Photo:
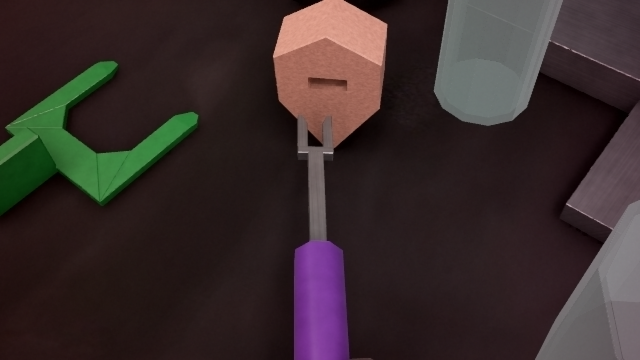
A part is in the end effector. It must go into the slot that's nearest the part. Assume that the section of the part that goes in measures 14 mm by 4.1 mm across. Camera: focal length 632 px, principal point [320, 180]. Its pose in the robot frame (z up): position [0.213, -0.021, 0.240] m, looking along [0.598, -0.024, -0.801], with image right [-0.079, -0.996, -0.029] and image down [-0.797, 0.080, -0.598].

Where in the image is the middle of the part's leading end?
[314, 118]

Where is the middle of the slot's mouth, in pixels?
[327, 84]

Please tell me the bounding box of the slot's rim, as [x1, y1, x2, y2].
[307, 77, 347, 91]

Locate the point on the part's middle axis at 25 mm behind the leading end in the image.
[315, 161]

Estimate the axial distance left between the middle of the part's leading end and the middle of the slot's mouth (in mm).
11.8

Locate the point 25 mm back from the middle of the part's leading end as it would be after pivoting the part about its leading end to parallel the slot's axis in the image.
[304, 165]

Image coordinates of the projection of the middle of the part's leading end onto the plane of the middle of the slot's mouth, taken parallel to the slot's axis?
[318, 98]

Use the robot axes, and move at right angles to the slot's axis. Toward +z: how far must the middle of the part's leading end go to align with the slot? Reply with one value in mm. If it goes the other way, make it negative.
8.6

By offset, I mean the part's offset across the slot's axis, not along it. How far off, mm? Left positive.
2.5 mm

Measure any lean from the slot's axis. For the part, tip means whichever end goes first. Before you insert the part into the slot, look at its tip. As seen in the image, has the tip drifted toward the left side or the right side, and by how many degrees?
The left side, 9 degrees

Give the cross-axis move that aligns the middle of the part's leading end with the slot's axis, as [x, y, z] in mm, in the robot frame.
[-0.9, -3.9, 8.6]

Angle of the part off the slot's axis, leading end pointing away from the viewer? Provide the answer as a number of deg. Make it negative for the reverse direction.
8

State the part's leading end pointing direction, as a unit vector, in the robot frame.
[0.99, -0.05, -0.10]

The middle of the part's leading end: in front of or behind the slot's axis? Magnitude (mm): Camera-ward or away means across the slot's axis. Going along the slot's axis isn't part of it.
9.1 mm behind

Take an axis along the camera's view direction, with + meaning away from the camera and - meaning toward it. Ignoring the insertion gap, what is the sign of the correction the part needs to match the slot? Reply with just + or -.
-

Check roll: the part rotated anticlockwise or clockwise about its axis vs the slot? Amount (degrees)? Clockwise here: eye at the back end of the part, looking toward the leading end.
6 degrees clockwise

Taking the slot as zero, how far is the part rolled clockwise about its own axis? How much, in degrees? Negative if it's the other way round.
6

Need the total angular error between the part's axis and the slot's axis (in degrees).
12
